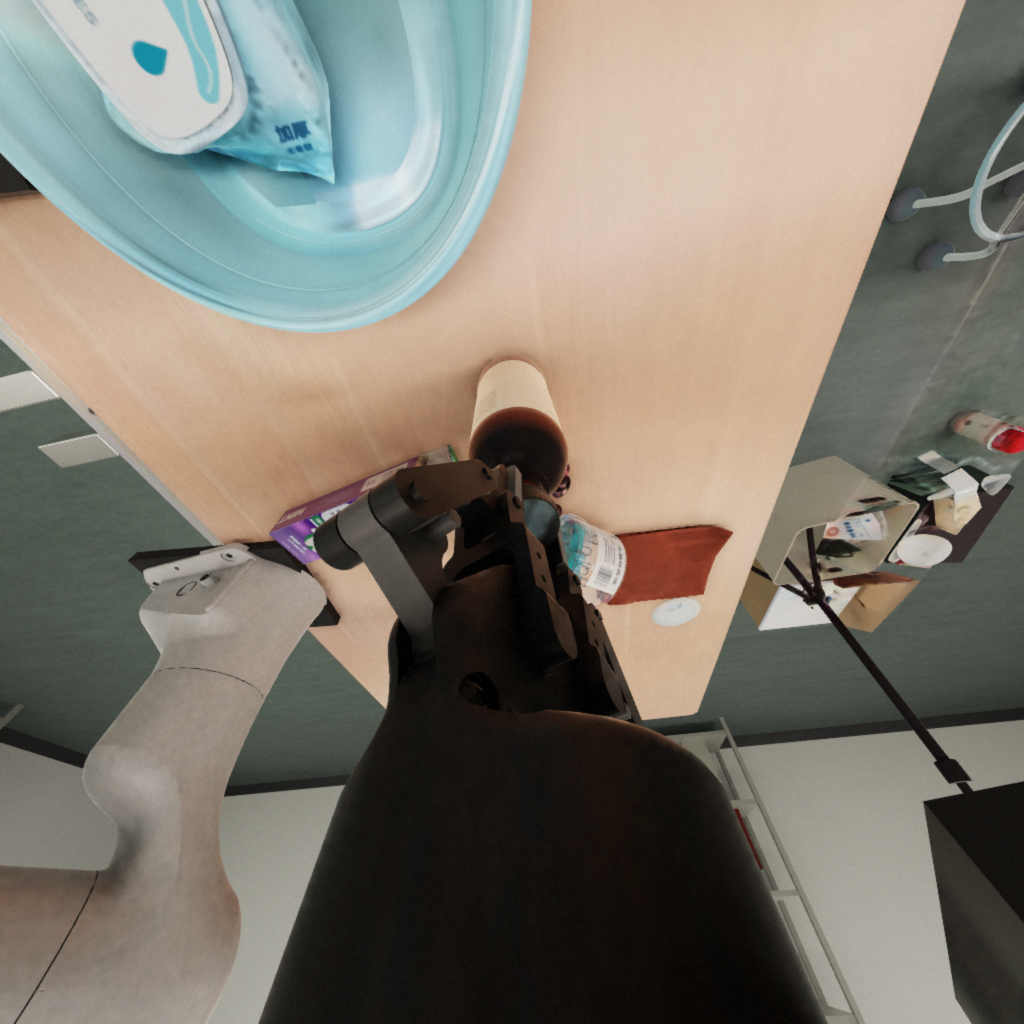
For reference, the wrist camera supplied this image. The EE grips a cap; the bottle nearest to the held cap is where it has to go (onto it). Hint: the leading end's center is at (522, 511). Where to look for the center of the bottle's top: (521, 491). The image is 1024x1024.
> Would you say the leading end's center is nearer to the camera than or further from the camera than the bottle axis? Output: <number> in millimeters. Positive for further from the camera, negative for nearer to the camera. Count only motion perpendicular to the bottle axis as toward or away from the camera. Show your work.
Leading end at (522, 511), bottle at (521, 491)
Gap along the axis ≈ 24.7 mm
Pushed straight on, it lands at (520, 484)
Its miss has a component of 7.5 px nearer to the camera
Scale that way ≈ 1.46 px/mm
Offset = 7.5 / 1.46 = 5.1 mm
=> -5.1
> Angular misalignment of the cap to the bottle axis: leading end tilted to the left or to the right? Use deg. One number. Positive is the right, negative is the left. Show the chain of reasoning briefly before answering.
Leading end at (522, 511)
10 mm back along its center line: (526, 520)
If it were straight, that would be at (524, 524)
The difference has a component of 2.6 px to the right
At about 2.09 px/mm, that's 2.6 / 2.09 = 1.2 mm
Its back end leans asin(1.2 / 10) = 7° that way, so its leading end points to the left
=> -7
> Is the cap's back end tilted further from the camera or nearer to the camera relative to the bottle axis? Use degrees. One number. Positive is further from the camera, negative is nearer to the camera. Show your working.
If it were straight, the cap would be seen about 39° from end-on
It's seen about 27° from end-on
Its back end leans 39 - 27 = 12° nearer to the camera, so its leading end points further from the camera
=> -12
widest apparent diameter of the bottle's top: 56 px
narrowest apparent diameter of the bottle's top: 46 px
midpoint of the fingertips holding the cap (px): (520, 511)
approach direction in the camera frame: [-0.03, -0.62, 0.78]
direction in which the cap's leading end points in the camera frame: [-0.13, -0.42, 0.90]
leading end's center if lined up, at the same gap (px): (523, 519)
